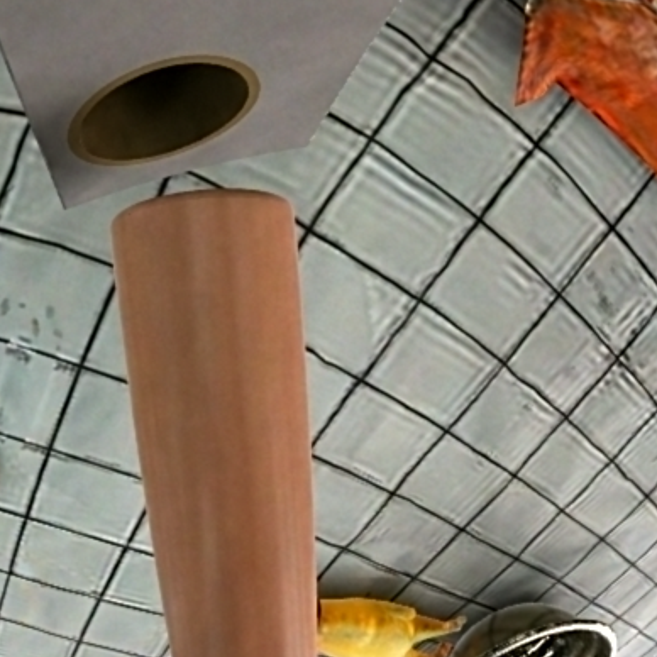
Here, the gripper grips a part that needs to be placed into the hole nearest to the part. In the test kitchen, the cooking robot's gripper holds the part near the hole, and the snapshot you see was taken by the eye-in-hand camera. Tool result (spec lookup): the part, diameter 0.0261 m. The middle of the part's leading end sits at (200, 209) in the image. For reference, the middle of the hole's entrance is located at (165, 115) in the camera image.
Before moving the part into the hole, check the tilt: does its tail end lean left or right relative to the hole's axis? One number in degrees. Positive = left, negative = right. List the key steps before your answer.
Leading end at (200, 209)
50 mm back along its center line: (232, 530)
If it were straight, that would be at (313, 528)
The difference has a component of 80.2 px left
At about 6.49 px/mm, that's 80.2 / 6.49 = 12.4 mm
Its tail end leans asin(12.4 / 50) = 14° that way, so its leading end points right
Final answer: 14
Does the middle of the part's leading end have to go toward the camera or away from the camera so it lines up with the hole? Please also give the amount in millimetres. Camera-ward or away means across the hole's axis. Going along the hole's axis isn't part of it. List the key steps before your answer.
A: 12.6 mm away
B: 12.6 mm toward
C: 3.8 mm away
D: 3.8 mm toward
Leading end at (200, 209), hole at (165, 115)
Gap along the axis ≈ 20.2 mm
Pushed straight in, it lands at (157, 105)
Its miss has a component of 11.7 px toward the camera
Scale that way ≈ 3.09 px/mm
Offset = 11.7 / 3.09 = 3.8 mm
Final answer: C
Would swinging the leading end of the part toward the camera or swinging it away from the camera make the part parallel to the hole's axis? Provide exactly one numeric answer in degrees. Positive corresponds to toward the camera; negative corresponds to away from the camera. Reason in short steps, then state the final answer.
If it were straight, the part would be seen about 69° from end-on
It's seen about 77° from end-on
Its tail end leans 77 - 69 = 8° away from the camera, so its leading end points toward the camera
Final answer: -8
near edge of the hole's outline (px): (146, 72)
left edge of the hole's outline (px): (83, 148)
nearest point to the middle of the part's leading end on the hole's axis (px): (206, 216)
